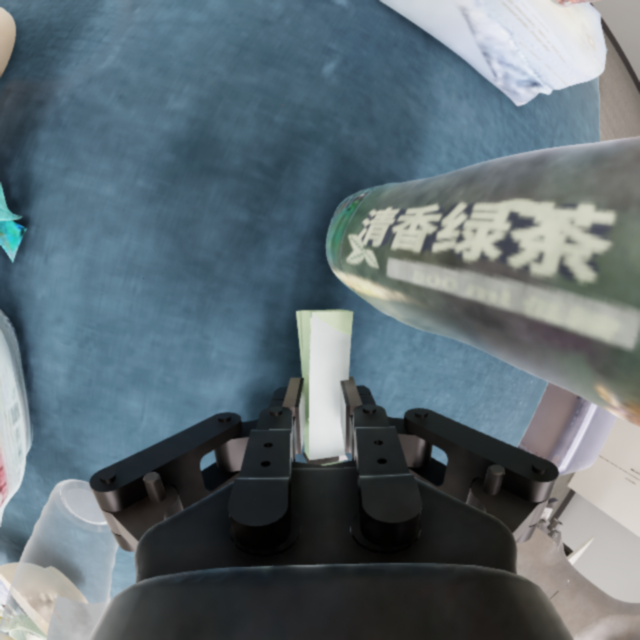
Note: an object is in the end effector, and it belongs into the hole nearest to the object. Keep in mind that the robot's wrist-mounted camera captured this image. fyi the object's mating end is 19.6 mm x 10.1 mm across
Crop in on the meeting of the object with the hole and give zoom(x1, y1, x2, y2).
zoom(240, 340, 420, 520)
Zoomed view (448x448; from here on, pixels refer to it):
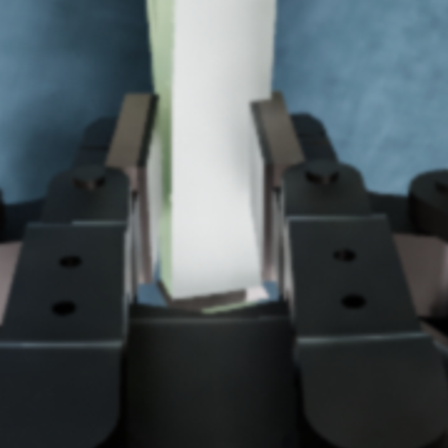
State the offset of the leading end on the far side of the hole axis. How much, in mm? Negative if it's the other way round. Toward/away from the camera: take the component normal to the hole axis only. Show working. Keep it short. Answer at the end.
Leading end at (210, 283), hole at (211, 289)
Gap along the axis ≈ 3.5 mm
Pushed straight in, it lands at (210, 296)
Its miss has a component of 6.6 px nearer to the camera
Scale that way ≈ 2.84 px/mm
Offset = 6.6 / 2.84 = 2.3 mm
Answer: -2.3
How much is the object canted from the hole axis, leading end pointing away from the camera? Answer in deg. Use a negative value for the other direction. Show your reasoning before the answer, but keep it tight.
Leading end at (210, 283)
50 mm back along its center line: (214, 56)
If it were straight, that would be at (216, 67)
The difference has a component of 12.3 px further from the camera
At about 1.98 px/mm, that's 12.3 / 1.98 = 6.2 mm
Its rear end leans asin(6.2 / 50) = 7° that way, so its leading end points nearer to the camera
Answer: -7
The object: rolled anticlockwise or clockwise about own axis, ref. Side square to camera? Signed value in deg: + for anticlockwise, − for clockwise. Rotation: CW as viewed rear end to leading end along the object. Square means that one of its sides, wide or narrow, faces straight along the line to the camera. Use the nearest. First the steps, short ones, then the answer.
Across its leading end, its midline runs from (165, 289) to (254, 277)
Square to the camera, that would run from (164, 282) to (256, 284)
So it's rolled about 16° anticlockwise
Answer: +16
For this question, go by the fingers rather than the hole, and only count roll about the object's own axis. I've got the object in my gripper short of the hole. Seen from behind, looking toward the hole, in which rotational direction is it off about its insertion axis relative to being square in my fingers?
Counter-clockwise
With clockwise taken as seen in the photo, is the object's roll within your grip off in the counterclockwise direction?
Yes
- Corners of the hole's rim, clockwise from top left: (154, 281), (249, 265), (269, 297), (169, 315)
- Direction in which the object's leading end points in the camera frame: [-0.01, 0.99, 0.12]
